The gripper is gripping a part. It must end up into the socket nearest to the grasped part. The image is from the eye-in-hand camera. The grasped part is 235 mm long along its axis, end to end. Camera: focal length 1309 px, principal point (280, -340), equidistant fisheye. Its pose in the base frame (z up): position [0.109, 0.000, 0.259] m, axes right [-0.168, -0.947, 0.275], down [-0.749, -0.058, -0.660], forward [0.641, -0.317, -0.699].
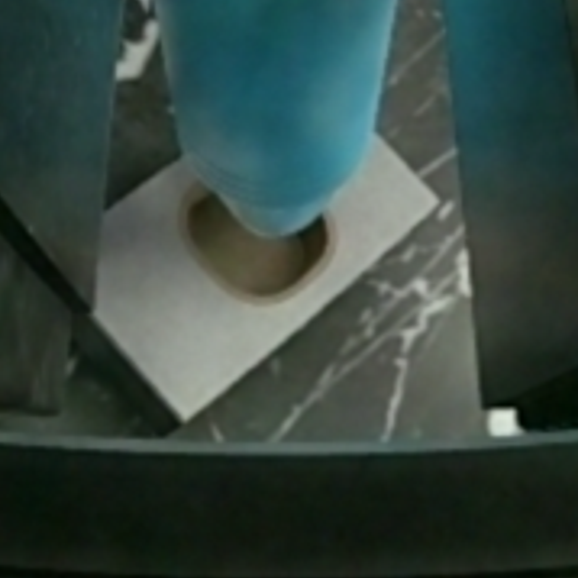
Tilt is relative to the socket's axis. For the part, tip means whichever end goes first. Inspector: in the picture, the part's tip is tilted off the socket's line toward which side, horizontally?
Right
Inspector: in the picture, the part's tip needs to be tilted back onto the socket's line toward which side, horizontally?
Left
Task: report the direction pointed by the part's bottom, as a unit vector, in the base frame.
[-0.06, -0.26, -0.96]
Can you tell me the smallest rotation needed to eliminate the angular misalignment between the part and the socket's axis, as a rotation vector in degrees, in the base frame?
[15, -3, 0]
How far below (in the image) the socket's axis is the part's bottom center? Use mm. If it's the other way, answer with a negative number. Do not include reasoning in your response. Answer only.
-2.9
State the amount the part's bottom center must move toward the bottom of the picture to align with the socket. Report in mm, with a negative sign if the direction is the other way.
2.9
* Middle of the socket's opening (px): (258, 227)
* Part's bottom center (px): (274, 197)
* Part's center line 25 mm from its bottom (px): (275, 147)
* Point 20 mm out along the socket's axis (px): (287, 194)
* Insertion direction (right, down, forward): [-0.27, 0.66, 0.70]
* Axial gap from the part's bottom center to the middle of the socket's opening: 10.0 mm
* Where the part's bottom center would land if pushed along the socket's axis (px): (260, 214)
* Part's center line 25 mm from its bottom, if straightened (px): (314, 151)
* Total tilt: 16°
